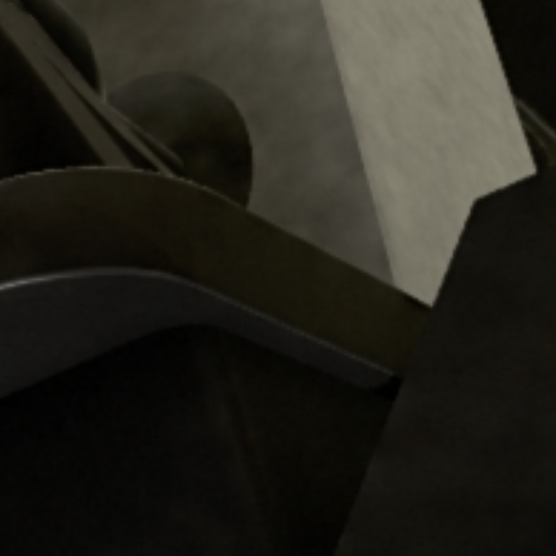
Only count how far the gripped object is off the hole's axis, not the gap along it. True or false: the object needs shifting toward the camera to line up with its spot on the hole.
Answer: False

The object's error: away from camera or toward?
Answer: Toward the camera.

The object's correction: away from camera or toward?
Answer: Away from the camera.

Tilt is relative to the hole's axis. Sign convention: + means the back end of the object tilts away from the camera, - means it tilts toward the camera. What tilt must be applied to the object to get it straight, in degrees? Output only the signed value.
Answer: +3
